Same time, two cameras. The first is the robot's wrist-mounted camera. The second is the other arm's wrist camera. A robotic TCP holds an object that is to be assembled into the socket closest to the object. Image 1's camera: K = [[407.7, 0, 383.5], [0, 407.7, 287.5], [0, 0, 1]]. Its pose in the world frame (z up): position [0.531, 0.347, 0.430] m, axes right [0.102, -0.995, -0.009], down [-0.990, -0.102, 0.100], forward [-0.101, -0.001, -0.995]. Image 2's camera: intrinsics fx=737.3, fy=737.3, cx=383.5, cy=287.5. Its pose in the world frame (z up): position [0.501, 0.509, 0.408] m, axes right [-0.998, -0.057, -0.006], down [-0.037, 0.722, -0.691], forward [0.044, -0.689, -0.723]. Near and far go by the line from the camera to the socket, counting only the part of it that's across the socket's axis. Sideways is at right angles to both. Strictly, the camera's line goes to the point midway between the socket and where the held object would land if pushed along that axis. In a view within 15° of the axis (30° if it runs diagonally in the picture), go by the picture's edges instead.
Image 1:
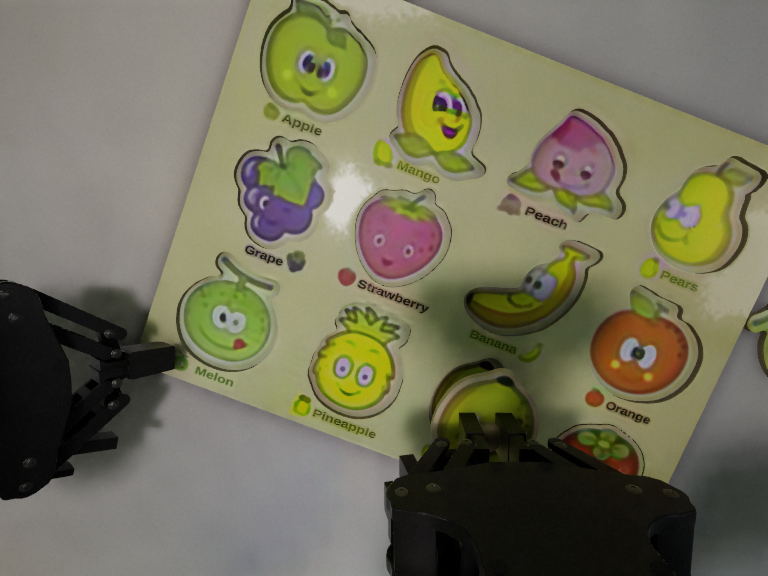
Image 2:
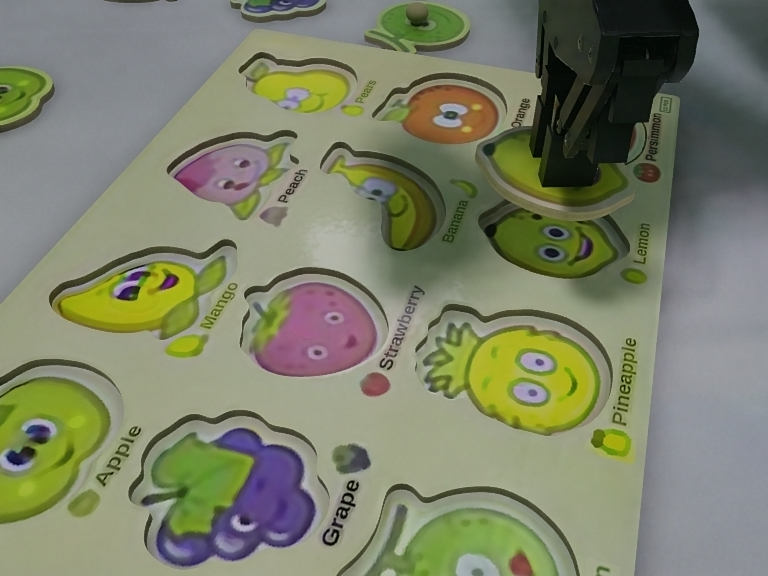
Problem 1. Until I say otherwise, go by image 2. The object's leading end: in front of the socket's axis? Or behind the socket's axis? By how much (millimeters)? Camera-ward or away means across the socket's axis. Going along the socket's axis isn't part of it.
4.6 mm in front

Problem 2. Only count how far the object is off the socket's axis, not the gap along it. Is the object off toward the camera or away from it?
toward

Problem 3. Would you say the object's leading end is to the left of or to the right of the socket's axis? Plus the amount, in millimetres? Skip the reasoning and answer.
4.1 mm left

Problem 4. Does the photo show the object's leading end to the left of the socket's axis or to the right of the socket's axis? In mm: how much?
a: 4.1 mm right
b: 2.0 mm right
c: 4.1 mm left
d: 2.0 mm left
c
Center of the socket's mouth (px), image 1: (475, 409)
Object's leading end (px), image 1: (483, 424)
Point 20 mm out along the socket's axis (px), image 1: (484, 425)
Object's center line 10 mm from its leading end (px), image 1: (488, 435)
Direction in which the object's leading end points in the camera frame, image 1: [0.02, -0.19, 0.98]
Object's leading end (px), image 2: (554, 174)
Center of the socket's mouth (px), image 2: (553, 231)
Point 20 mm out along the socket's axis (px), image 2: (562, 191)
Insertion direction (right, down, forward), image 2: [0.01, 0.69, 0.72]
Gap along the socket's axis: 30.6 mm
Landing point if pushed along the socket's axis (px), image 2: (541, 237)
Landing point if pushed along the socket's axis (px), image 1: (470, 399)

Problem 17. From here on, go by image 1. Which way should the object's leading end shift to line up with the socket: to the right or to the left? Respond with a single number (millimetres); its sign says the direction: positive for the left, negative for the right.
-0.1
